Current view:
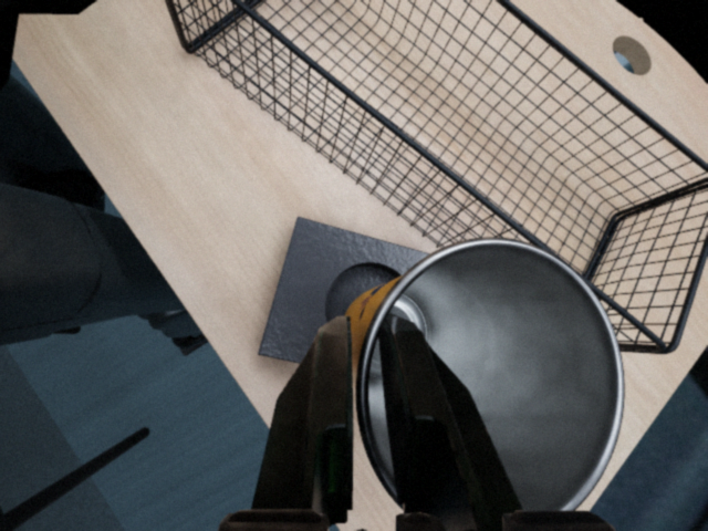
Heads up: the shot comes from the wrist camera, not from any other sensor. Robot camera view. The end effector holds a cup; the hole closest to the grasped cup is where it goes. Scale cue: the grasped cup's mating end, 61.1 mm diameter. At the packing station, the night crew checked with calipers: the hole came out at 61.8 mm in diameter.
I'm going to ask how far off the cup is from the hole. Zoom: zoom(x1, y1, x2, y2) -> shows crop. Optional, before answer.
zoom(290, 200, 580, 490)
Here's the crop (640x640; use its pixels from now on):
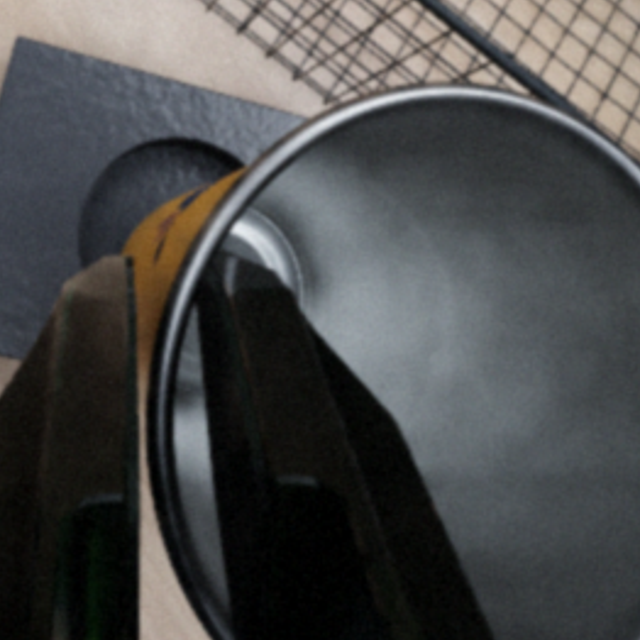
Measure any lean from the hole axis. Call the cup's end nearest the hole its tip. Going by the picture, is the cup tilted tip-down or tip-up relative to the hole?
tip-up
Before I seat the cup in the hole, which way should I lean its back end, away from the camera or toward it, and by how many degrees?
Away from the camera, by 2 degrees.
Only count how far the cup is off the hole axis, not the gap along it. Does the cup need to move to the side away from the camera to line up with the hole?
No
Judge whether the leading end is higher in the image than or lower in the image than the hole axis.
Lower
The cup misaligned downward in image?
Yes
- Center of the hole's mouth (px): [182, 239]
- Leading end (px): [212, 294]
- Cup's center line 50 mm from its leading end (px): [280, 324]
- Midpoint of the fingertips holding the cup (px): [167, 271]
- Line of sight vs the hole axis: 16°
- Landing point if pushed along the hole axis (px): [208, 294]
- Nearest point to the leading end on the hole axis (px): [186, 238]
